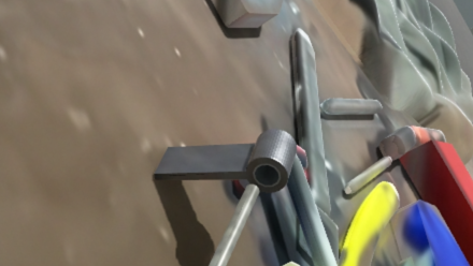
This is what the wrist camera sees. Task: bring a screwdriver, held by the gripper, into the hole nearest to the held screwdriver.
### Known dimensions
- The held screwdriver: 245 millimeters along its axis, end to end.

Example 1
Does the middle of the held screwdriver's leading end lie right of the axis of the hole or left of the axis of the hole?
left

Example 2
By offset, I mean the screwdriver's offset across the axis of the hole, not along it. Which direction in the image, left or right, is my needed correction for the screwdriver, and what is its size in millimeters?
Right, 3 mm

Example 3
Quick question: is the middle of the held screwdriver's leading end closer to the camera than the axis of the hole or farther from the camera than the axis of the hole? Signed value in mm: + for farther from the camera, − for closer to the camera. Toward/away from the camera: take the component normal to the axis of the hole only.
2

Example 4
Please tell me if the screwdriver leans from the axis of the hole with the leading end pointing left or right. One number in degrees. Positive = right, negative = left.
3

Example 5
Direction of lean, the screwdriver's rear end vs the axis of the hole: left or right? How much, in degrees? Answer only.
3° left

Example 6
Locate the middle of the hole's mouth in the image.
(266, 175)

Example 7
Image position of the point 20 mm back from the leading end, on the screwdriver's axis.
(237, 222)

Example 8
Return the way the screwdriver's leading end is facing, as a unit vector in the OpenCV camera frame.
[0.27, -0.57, 0.78]

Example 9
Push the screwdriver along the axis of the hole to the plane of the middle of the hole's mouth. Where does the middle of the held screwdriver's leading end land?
(257, 177)

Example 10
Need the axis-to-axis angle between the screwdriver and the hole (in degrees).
3
